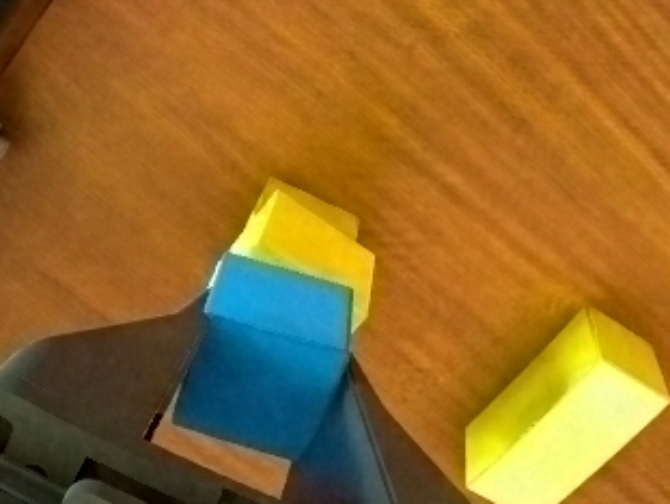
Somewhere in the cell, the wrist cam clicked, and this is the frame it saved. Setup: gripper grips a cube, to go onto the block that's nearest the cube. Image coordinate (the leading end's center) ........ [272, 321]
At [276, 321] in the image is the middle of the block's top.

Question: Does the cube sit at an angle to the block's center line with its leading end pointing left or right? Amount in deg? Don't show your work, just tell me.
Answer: Left, 2°

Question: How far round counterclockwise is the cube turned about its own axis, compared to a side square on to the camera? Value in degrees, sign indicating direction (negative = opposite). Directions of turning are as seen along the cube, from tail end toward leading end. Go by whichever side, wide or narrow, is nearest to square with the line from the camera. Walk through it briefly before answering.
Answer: Across its leading end, its midline runs from [209, 302] to [335, 340]
Square to the camera, that would run from [208, 306] to [336, 336]
So it's rolled about 4° clockwise
Final answer: -4

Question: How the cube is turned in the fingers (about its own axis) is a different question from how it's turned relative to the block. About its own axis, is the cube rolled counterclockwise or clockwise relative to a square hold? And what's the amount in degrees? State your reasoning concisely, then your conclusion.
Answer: Across its leading end, its midline runs from [209, 302] to [335, 340]
Square in the fingers, that would run from [213, 293] to [331, 348]
So it's rolled about 10° counterclockwise
Final answer: Counterclockwise, 10°

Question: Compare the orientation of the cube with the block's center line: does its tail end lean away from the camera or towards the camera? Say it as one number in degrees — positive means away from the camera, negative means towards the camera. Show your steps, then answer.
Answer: If it were straight, the cube would be seen about 35° from end-on
It's seen about 29° from end-on
Its tail end leans 35 - 29 = 6° towards the camera, so its leading end points away from the camera
Final answer: -6

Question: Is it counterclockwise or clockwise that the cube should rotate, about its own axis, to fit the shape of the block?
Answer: Clockwise
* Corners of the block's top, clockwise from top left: [255, 241], [369, 316], [296, 394], [188, 325]
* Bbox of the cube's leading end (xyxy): [194, 248, 355, 389]
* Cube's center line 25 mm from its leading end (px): [257, 380]
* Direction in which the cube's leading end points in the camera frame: [0.14, -0.22, 0.97]
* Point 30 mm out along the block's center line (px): [250, 403]
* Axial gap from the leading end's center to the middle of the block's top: 2.9 mm
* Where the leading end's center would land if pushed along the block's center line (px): [274, 314]
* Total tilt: 6°
